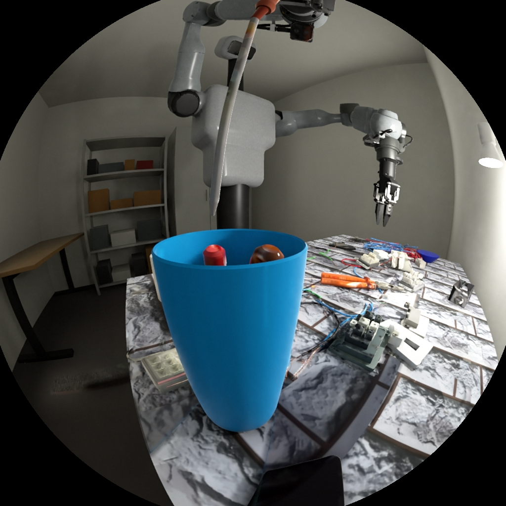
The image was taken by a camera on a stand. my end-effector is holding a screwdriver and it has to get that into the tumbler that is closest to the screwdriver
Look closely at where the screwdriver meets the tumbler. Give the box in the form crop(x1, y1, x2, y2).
crop(90, 90, 370, 370)
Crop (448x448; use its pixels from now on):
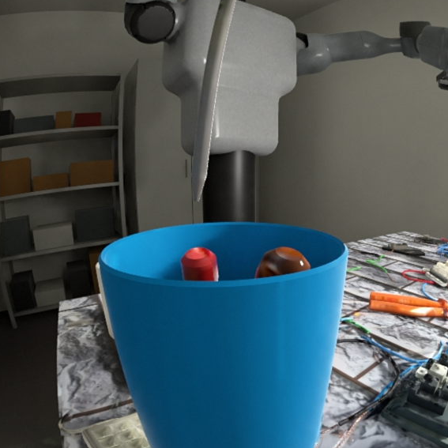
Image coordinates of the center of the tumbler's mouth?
[222, 241]
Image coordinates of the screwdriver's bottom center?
[195, 200]
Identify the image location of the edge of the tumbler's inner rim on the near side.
[232, 280]
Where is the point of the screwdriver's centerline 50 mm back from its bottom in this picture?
[228, 55]
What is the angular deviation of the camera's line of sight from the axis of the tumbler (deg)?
78 degrees
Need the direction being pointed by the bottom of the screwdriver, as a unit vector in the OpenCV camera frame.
[-0.23, 0.90, 0.36]
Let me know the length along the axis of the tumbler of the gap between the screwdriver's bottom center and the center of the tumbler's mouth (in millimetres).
14.0 mm
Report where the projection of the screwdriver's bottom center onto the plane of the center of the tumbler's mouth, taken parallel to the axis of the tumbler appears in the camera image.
[197, 241]
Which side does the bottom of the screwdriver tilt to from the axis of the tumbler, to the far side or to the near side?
Far side
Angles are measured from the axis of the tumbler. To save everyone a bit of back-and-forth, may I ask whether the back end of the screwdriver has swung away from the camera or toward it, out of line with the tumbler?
Toward
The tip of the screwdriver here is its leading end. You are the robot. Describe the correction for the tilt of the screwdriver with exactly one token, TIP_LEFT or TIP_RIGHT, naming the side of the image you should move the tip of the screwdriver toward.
TIP_RIGHT
